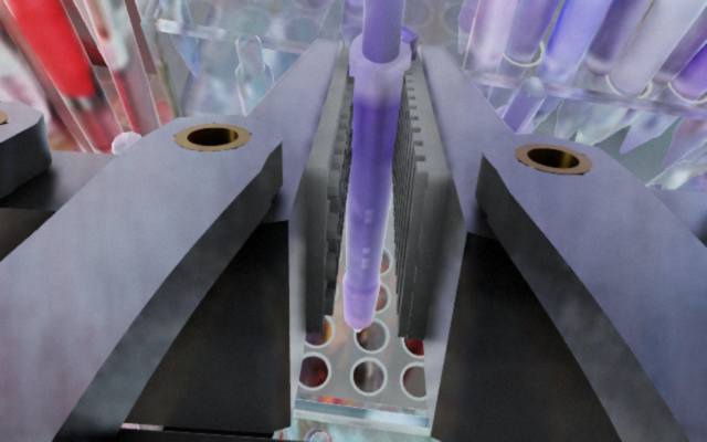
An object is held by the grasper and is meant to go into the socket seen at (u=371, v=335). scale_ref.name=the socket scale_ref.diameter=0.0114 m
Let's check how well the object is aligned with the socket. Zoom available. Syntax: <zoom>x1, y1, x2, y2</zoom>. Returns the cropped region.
<zoom>290, 260, 410, 380</zoom>
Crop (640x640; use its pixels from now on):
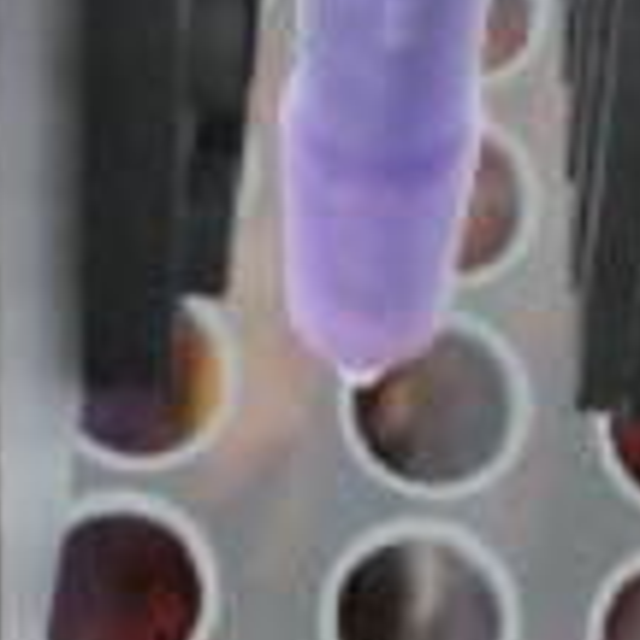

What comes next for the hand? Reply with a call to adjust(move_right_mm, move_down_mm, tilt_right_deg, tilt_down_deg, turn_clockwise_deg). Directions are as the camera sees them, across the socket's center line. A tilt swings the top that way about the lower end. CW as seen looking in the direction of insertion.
adjust(5.6, 0.7, 4, 7, 0)

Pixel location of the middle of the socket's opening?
(434, 401)

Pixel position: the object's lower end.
(360, 377)

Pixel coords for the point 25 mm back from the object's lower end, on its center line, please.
(371, 242)

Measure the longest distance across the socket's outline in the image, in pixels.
167

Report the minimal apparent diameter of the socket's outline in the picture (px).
160

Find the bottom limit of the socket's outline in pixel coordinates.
(435, 485)

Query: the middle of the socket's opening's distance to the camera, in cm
21.0 cm

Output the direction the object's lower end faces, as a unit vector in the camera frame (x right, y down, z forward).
[-0.02, 0.51, 0.86]

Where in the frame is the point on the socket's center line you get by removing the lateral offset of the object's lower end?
(442, 389)
